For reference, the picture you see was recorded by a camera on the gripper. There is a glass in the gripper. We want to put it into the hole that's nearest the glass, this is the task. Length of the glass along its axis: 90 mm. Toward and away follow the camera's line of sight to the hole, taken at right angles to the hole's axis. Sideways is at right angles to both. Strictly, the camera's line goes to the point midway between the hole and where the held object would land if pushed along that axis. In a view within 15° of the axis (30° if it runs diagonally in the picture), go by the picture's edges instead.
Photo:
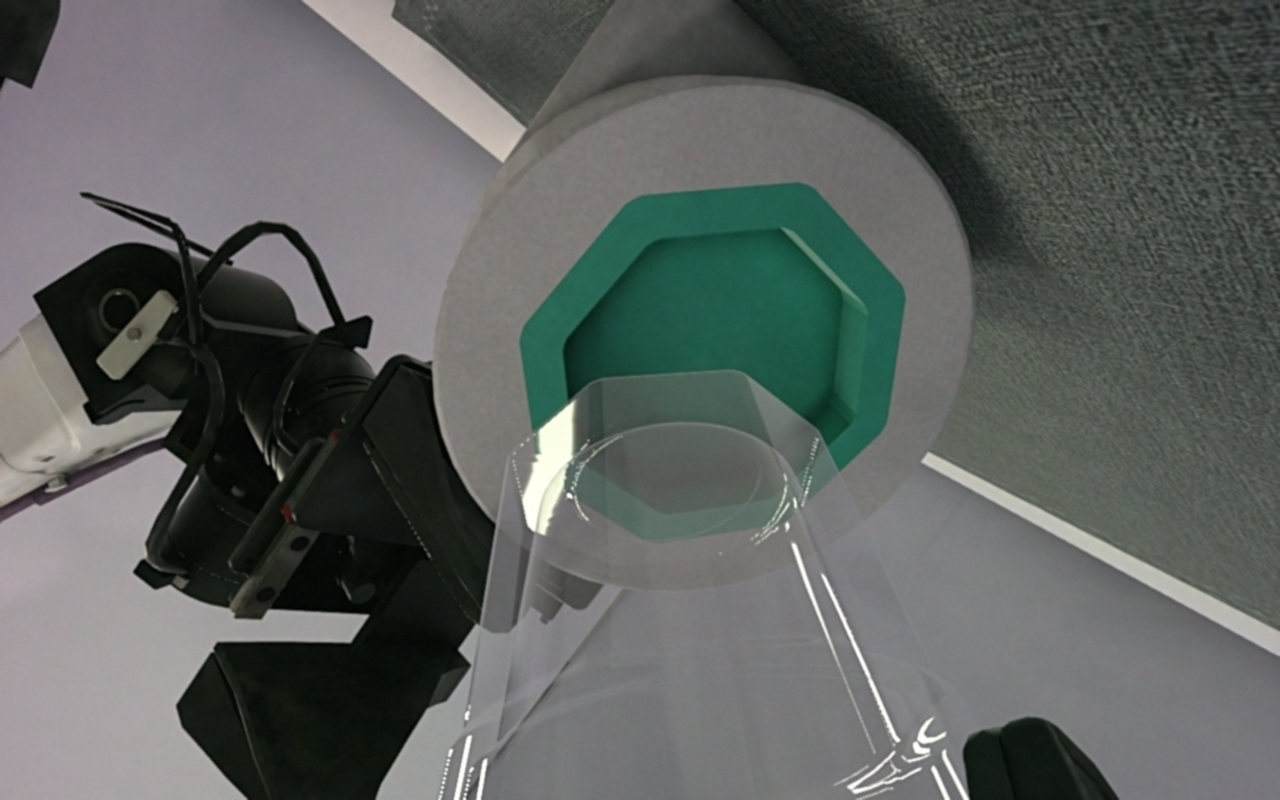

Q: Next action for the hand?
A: Tilt the glass's tail end 11 deg right and 13 deg closer to the camera, pivoting on its leading end. Move the glass 20.1 mm right and 6.2 mm closer to the camera. Then slide it straight in.
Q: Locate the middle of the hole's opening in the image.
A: [719, 384]
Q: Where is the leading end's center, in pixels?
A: [664, 482]
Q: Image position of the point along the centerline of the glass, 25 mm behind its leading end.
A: [680, 590]
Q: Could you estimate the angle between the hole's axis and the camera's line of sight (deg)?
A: 31
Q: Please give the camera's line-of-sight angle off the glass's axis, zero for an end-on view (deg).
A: 52
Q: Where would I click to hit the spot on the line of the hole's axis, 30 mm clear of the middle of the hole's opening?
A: [765, 455]
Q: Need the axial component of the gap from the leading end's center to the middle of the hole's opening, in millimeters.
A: 15.5
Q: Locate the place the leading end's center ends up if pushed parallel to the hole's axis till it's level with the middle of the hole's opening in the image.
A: [650, 444]
